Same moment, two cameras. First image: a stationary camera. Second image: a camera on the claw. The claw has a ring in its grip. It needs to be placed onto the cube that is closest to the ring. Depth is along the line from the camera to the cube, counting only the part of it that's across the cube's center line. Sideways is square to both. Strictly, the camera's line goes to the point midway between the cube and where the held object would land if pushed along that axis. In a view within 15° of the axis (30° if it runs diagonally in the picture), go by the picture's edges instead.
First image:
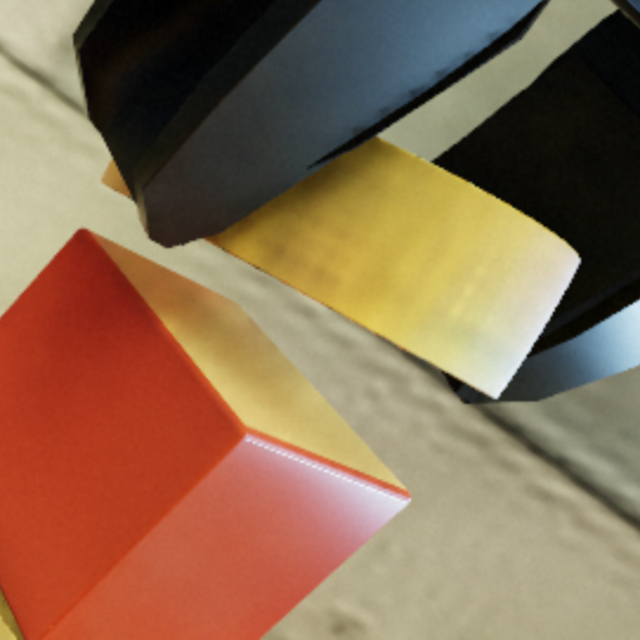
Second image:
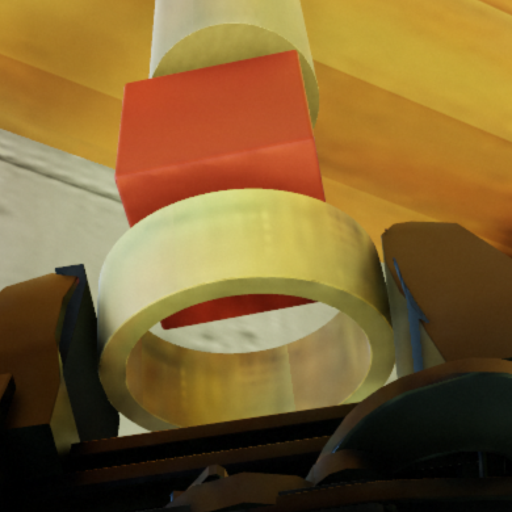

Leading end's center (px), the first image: (280, 281)
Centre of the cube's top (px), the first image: (240, 353)
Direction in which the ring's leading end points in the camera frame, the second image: [-0.09, -0.79, 0.61]
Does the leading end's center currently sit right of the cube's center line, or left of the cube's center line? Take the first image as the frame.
Left
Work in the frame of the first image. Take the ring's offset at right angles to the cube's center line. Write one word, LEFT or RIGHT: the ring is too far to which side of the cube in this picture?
LEFT
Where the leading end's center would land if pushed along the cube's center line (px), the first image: (225, 337)
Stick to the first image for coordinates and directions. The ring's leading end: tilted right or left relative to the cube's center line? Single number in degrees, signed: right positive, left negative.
13
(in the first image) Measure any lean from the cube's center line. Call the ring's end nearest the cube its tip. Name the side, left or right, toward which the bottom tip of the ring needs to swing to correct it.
left
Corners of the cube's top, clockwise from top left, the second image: (111, 176), (315, 137), (344, 300), (161, 333)
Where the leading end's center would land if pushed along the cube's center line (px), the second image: (238, 253)
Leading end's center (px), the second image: (240, 286)
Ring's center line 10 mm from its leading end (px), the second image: (246, 342)
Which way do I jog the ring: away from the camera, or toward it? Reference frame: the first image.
toward
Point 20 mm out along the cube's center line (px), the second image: (238, 324)
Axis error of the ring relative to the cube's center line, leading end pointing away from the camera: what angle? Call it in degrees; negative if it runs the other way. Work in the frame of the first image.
-9
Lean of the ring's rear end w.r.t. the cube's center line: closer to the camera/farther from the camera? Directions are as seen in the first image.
Farther
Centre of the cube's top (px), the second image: (233, 241)
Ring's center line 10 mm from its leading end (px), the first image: (330, 197)
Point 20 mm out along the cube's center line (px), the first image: (381, 212)
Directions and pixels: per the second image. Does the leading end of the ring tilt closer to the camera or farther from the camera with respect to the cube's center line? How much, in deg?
Closer, 15 deg
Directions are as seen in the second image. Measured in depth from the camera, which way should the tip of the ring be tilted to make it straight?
Away from the camera
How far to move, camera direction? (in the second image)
2.2 mm toward the camera.
